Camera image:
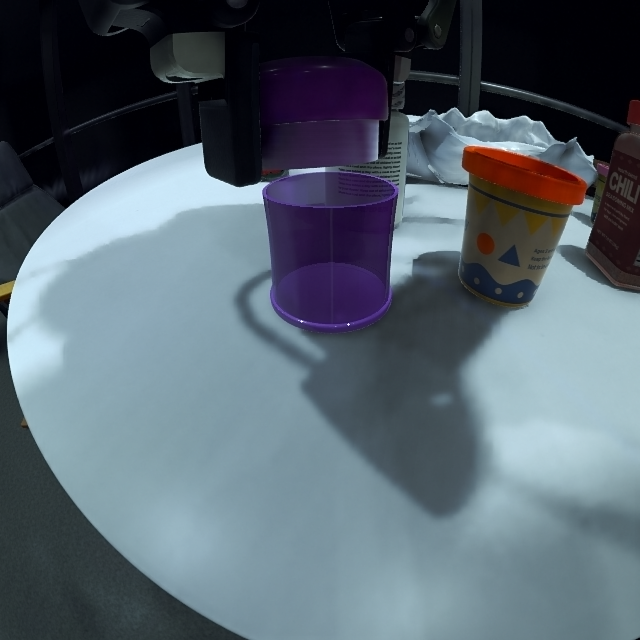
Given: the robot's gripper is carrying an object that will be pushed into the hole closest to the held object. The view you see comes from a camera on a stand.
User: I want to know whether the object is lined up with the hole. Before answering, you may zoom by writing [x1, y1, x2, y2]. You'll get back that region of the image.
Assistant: [150, 0, 500, 350]
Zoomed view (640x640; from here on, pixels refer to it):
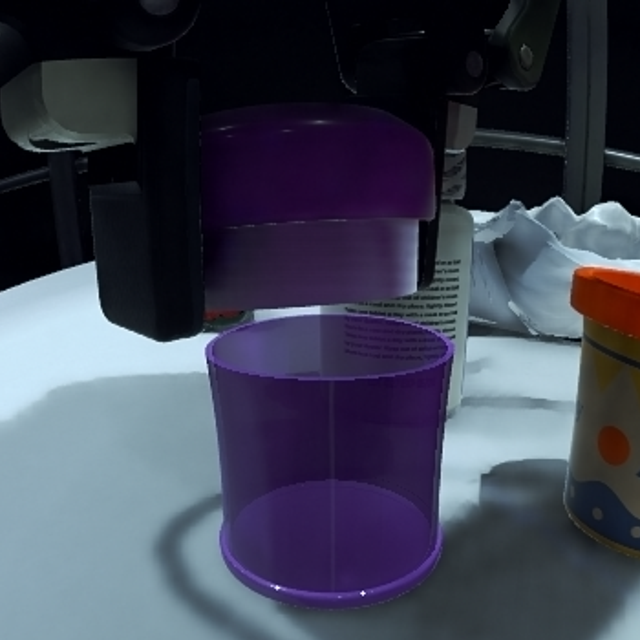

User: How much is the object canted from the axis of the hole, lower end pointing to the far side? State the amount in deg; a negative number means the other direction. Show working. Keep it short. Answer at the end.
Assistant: If it were straight, the object would be seen about 80° from end-on
It's seen about 83° from end-on
Its top leans 83 - 80 = 3° to the far side, so its lower end points to the near side
=> -3

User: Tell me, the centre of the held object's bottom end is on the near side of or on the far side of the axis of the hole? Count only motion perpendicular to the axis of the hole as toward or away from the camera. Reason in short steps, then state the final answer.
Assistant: Lower end at x=292, y=290, hole at x=329, y=340
Gap along the axis ≈ 10.1 mm
Pushed straight in, it lands at x=294, y=348
Its miss has a component of 7.4 px to the near side
Scale that way ≈ 1.54 px/mm
Offset = 7.4 / 1.54 = 4.8 mm
=> near side

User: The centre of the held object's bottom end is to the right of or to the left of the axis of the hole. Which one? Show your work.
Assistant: Lower end at x=292, y=290, hole at x=329, y=340
Gap along the axis ≈ 10.1 mm
Pushed straight in, it lands at x=294, y=348
Its miss has a component of 35.0 px left
Scale that way ≈ 5.85 px/mm
Offset = 35.0 / 5.85 = 6.0 mm
=> left

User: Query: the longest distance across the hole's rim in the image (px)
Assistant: 234

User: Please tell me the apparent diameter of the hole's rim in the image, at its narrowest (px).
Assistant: 62

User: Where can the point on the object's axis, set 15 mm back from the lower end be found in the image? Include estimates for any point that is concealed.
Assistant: x=286, y=201

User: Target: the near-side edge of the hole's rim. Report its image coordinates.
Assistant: x=334, y=377

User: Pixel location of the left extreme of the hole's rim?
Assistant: x=212, y=345

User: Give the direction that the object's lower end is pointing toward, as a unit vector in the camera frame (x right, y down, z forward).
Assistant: [0.06, 0.81, 0.58]

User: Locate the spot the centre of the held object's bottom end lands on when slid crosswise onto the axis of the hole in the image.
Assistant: x=328, y=285

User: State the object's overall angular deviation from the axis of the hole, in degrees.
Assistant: 4
